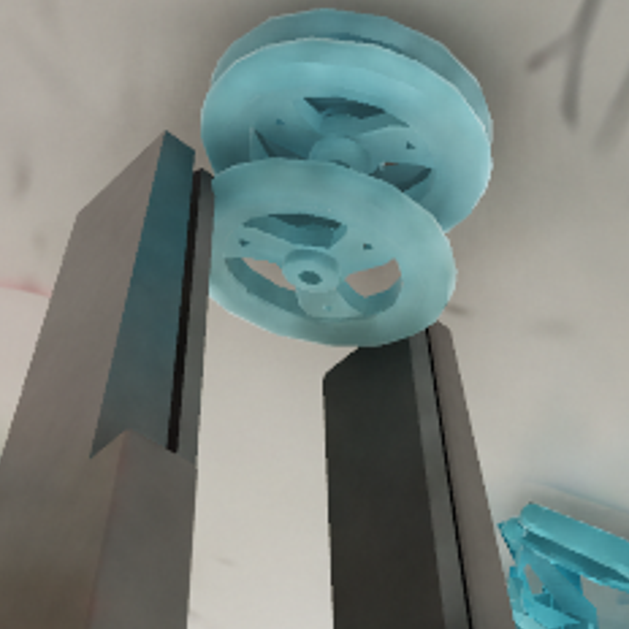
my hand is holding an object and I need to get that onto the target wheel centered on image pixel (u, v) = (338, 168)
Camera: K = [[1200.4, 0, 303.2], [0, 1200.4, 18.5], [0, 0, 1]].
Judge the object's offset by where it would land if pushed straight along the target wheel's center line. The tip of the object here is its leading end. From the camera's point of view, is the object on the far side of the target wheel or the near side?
The far side
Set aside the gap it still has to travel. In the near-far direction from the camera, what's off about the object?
It's too far from the camera.
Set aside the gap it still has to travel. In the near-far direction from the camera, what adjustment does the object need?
Move it nearer the camera.
